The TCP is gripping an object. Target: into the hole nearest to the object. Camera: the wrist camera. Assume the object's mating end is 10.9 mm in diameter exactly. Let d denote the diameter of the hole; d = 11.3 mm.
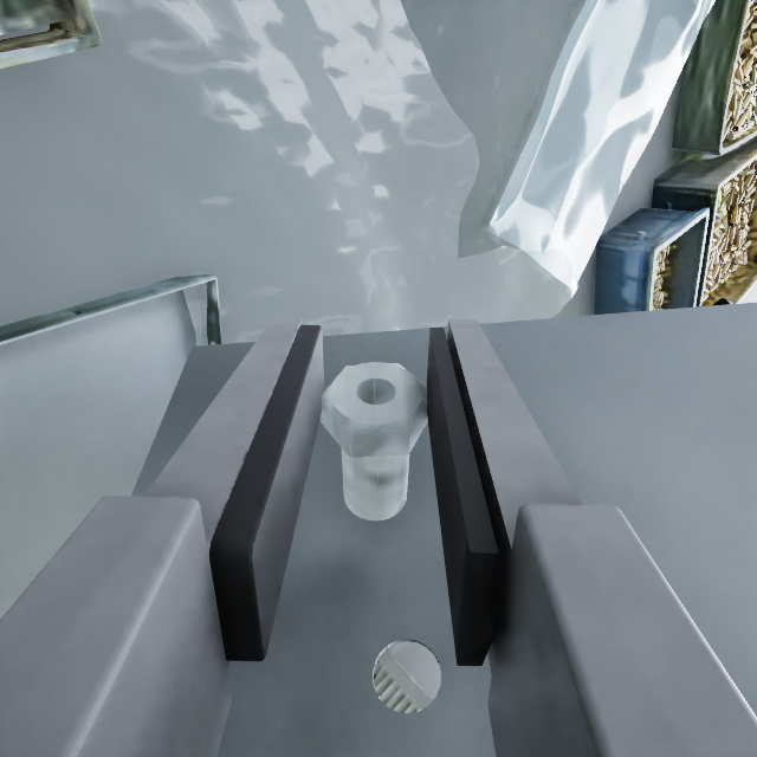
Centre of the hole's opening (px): (406, 674)
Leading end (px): (375, 496)
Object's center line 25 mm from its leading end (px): (376, 391)
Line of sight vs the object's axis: 37 degrees
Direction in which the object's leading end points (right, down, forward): [-0.01, 0.76, 0.65]
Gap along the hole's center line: 17 mm
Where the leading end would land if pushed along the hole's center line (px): (385, 546)

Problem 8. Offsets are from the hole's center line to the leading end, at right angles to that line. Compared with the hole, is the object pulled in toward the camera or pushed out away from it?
Pushed out

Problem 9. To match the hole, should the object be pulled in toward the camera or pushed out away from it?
Pulled in

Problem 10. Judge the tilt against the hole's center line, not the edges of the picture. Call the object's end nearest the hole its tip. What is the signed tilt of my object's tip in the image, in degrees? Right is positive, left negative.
-7°

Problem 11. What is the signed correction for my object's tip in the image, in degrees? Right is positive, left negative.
7°

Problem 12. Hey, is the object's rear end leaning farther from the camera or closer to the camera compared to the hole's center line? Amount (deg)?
Farther, 1 degree

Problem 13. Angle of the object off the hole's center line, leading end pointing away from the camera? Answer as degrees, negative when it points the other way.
-1
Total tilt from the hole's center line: 7 degrees
